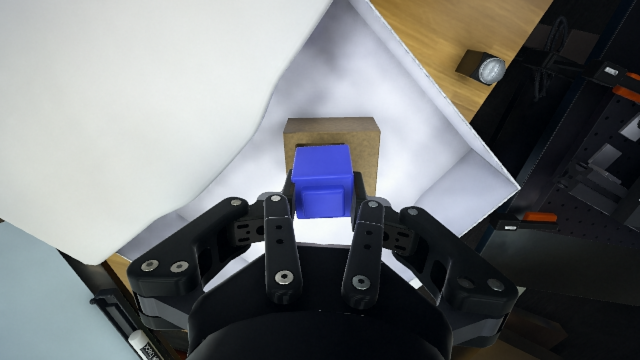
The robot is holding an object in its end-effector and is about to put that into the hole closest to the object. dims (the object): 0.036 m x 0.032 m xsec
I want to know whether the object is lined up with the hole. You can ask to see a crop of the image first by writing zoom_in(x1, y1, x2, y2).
zoom_in(250, 110, 370, 230)
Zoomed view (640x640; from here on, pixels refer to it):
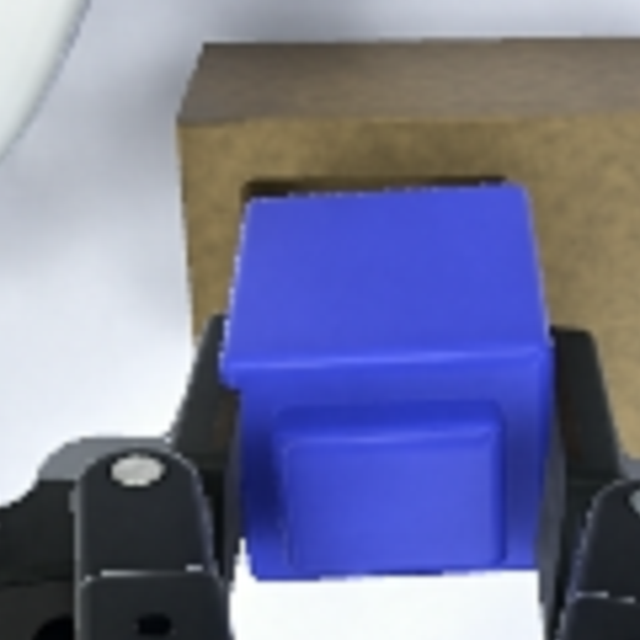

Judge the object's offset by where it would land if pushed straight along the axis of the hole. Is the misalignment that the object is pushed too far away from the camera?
No

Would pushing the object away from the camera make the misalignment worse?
No

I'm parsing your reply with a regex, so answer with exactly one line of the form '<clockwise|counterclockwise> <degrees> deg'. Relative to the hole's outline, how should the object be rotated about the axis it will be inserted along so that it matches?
clockwise 3 deg

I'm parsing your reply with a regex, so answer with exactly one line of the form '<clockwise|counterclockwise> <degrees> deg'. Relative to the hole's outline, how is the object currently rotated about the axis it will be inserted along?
counterclockwise 3 deg

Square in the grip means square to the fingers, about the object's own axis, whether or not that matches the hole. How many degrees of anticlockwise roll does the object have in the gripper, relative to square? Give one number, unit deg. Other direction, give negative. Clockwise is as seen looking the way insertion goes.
7

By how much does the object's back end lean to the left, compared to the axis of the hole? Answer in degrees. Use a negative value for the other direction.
0

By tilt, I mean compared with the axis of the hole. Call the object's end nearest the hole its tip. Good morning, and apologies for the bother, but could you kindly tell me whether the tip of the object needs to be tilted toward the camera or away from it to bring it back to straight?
Away

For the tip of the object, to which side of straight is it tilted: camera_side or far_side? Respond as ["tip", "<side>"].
["tip", "camera_side"]

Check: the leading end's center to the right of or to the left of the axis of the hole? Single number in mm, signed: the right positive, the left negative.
2

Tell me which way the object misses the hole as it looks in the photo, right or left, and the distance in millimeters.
Right, 2 millimeters

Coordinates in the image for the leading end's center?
(392, 293)

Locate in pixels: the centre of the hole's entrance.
(377, 286)

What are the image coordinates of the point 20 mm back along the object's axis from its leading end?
(392, 378)

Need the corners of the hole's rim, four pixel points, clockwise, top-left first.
(240, 178), (511, 174), (505, 386), (253, 390)

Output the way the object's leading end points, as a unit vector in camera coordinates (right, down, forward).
[0.01, -0.56, 0.83]

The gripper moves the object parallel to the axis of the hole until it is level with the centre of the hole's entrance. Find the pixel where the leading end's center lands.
(392, 257)
